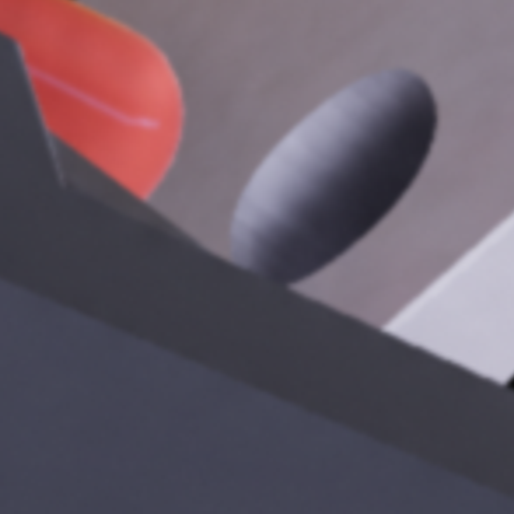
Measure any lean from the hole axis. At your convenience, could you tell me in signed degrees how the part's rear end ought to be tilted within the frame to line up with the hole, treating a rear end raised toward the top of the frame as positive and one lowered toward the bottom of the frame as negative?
+7.8°
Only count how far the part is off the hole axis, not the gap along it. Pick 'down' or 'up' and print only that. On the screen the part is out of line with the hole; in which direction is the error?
down
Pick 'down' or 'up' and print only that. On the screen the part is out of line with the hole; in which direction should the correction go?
up
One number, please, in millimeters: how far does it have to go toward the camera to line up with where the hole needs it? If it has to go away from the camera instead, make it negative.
+3 mm
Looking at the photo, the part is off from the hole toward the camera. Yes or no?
No
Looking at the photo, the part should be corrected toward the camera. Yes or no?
Yes
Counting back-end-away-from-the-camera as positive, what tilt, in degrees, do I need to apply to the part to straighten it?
3.6 degrees
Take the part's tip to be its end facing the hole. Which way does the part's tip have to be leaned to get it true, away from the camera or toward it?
Toward
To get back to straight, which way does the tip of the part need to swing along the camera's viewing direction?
Toward the camera
